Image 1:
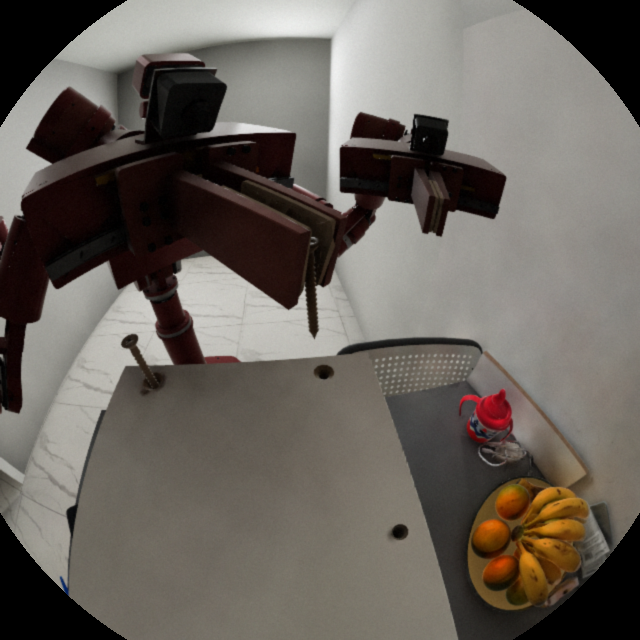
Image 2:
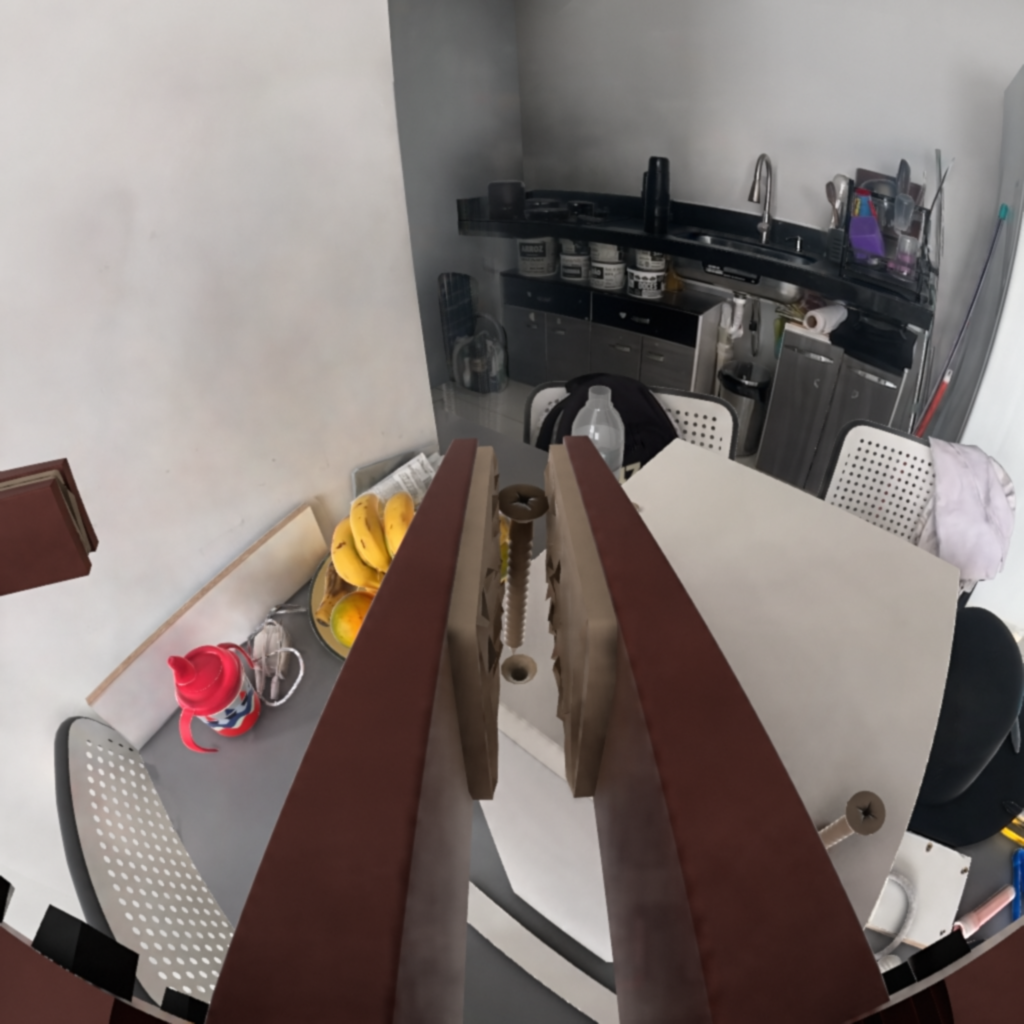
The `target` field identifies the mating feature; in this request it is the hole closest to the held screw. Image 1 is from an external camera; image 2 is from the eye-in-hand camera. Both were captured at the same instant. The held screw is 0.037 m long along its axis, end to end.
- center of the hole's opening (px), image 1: (323, 372)
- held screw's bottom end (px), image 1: (314, 339)
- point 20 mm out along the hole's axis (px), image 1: (325, 331)
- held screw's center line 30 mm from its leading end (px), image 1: (308, 263)
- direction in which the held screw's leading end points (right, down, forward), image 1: [0.04, 0.75, 0.66]
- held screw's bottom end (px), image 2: (513, 654)
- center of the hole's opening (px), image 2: (519, 668)
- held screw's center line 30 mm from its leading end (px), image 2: (521, 535)
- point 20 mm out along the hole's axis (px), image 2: (514, 609)
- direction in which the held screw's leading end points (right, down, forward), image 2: [-0.04, 0.77, 0.64]
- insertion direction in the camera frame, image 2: [0.05, 0.77, 0.64]
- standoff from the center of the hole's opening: 13 mm
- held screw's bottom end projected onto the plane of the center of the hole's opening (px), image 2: (516, 689)
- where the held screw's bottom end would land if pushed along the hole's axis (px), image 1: (314, 364)
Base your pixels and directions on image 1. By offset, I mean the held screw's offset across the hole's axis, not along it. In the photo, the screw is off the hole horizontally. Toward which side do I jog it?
The right side
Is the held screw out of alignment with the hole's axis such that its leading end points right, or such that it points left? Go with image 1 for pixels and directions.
right
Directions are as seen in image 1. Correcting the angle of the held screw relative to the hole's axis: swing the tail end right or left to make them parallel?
right
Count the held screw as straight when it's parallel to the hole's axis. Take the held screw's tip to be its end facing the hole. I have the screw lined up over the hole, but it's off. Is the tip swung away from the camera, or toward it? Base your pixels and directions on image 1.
Away from the camera.
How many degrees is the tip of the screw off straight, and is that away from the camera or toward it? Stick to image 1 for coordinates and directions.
4°, away from the camera
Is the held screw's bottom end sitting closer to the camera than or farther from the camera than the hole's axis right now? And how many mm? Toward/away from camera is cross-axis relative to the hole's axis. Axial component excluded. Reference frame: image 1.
farther, 4 mm
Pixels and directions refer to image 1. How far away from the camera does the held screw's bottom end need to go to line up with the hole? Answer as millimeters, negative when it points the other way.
-4
